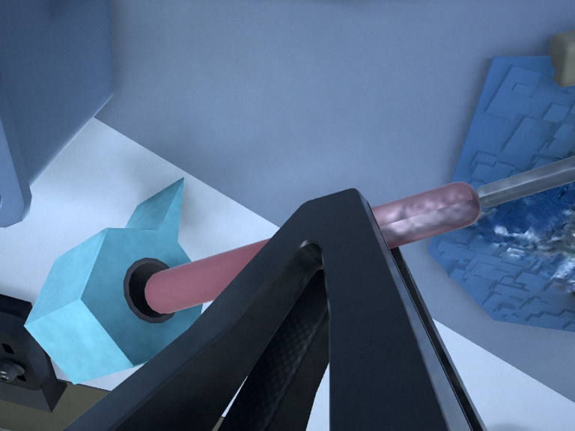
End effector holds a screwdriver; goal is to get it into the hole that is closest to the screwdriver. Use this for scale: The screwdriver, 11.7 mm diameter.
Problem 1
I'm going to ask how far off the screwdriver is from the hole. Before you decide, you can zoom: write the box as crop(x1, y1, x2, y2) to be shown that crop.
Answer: crop(100, 240, 250, 390)
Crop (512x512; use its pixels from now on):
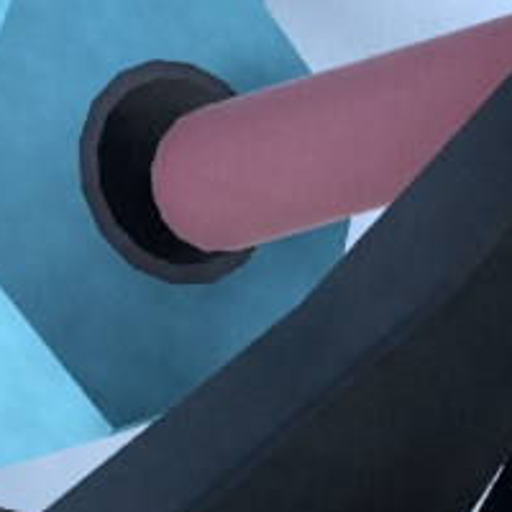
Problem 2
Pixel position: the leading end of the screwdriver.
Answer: (197, 185)
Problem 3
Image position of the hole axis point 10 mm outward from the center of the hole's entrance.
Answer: (263, 134)
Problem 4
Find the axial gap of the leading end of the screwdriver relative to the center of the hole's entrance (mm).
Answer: 1.4
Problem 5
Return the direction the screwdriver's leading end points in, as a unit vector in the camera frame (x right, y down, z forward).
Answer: [-0.82, 0.30, 0.48]
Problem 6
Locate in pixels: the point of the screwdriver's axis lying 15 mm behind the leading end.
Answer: (326, 145)
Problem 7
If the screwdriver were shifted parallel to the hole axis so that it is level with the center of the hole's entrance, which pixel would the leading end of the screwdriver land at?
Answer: (186, 189)
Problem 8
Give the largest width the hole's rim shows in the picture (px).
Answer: 191
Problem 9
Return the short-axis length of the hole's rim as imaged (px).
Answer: 156
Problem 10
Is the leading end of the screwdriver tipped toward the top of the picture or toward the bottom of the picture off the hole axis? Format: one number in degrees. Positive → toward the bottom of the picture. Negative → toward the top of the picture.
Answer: -4
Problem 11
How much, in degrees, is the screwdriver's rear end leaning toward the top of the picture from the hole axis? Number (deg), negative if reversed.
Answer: -4
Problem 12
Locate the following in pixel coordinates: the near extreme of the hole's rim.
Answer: (104, 202)
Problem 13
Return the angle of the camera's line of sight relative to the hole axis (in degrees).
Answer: 40
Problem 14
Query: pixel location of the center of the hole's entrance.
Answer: (183, 169)
